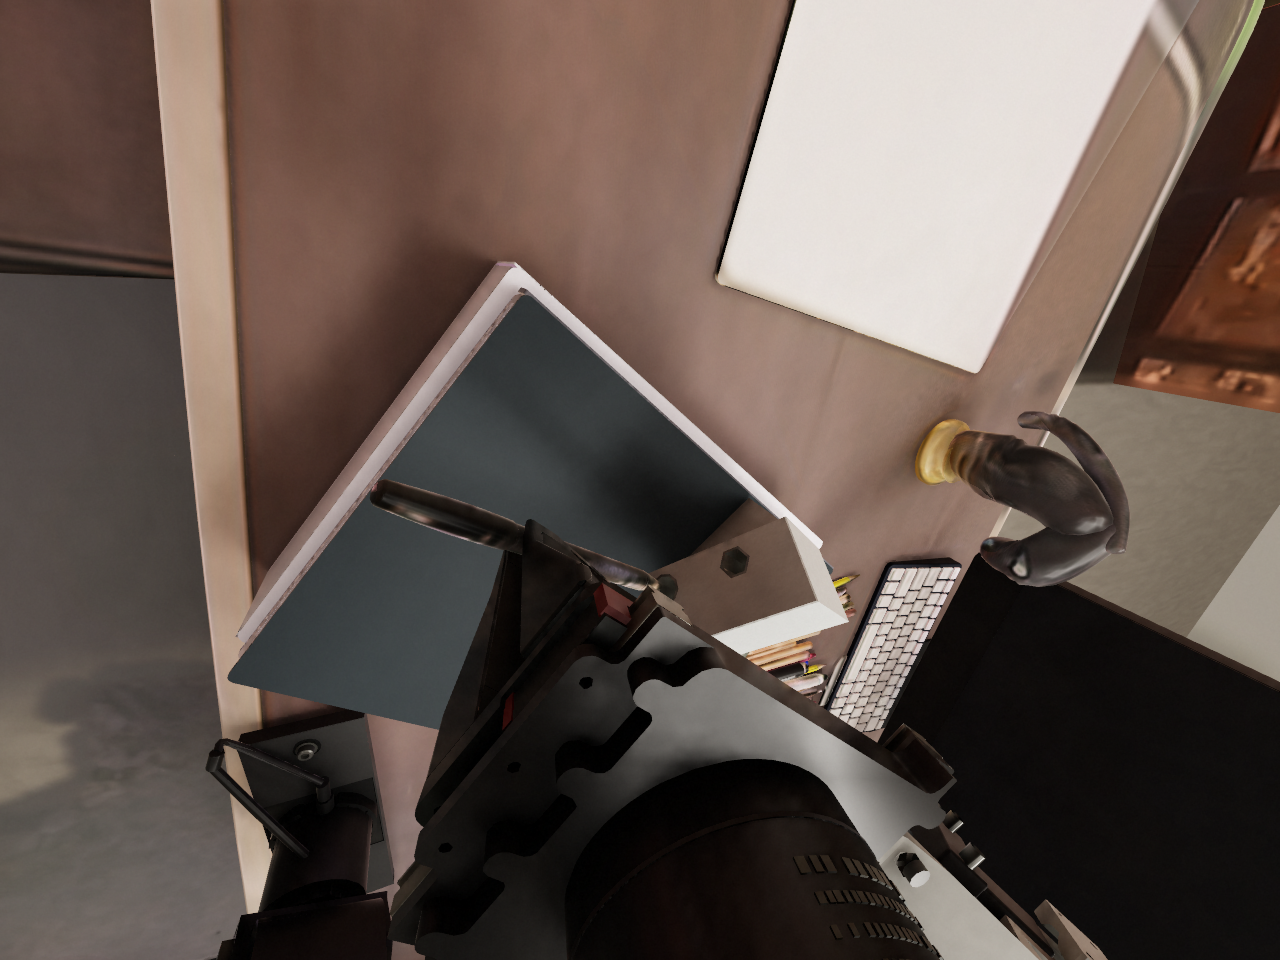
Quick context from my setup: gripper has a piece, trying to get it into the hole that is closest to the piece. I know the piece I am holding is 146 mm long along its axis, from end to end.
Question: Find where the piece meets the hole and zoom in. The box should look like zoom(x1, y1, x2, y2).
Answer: zoom(590, 540, 690, 640)
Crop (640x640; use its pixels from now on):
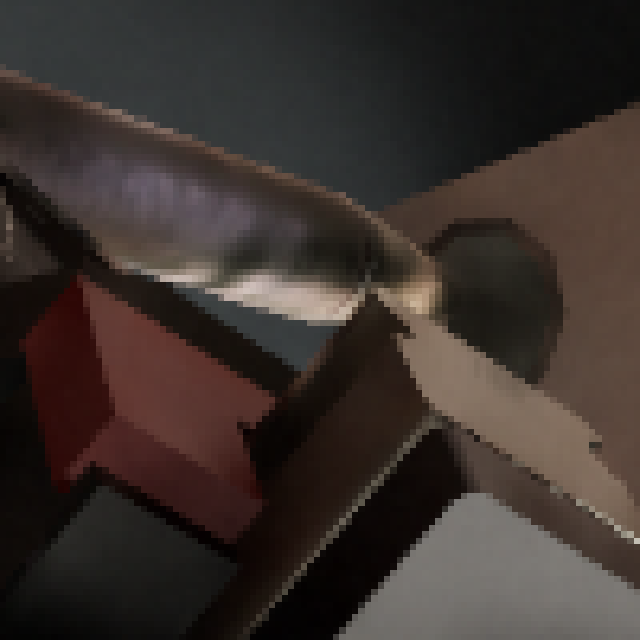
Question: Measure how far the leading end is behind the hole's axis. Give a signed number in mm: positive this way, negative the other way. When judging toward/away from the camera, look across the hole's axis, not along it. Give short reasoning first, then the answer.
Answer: Leading end at (440, 297), hole at (474, 317)
Gap along the axis ≈ 2.8 mm
Pushed straight in, it lands at (459, 304)
Its miss has a component of 18.9 px away from the viewer
Scale that way ≈ 10.57 px/mm
Offset = 18.9 / 10.57 = 1.8 mm
Answer: 1.8
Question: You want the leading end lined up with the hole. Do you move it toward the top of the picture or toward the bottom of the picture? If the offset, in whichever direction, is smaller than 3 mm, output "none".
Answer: none
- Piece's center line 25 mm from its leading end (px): (262, 236)
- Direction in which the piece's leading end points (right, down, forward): [0.55, 0.35, 0.76]
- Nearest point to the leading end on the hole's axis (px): (456, 310)
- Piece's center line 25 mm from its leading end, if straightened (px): (260, 228)
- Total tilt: 2°
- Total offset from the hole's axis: 1.9 mm
